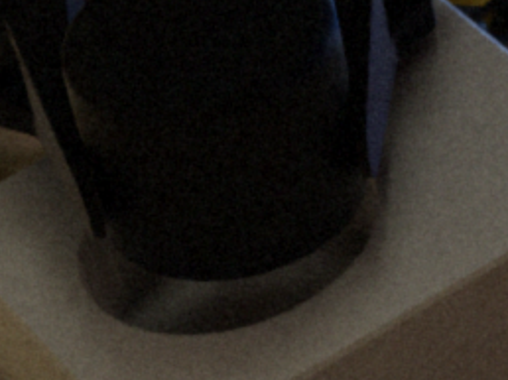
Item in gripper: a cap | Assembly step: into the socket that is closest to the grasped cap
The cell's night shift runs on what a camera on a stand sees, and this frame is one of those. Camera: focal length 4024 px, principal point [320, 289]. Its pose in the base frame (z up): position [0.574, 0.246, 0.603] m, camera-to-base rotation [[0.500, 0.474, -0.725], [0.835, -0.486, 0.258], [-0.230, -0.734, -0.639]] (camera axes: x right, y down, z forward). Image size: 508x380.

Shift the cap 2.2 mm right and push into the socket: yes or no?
No. That move goes the wrong way. Tilt the cap's top 4° left, pivoting on its lower end. Move the cap 2.2 mm left. Then guide it straight in.
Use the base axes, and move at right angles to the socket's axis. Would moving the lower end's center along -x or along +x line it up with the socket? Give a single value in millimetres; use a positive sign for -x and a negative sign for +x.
-0.4
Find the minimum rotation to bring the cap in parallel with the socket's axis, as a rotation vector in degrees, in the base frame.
[3, -2, 0]
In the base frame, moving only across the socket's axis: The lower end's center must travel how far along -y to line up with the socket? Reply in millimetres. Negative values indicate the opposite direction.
+2.4
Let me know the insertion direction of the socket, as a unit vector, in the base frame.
[0.00, 0.00, -1.00]
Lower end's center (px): [235, 191]
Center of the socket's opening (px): [227, 228]
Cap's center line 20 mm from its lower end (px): [202, 54]
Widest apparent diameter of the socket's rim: 309 px
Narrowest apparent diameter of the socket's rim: 192 px
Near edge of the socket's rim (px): [258, 323]
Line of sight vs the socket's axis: 52°
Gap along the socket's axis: 3.8 mm
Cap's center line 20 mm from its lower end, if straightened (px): [191, 56]
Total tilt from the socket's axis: 4°
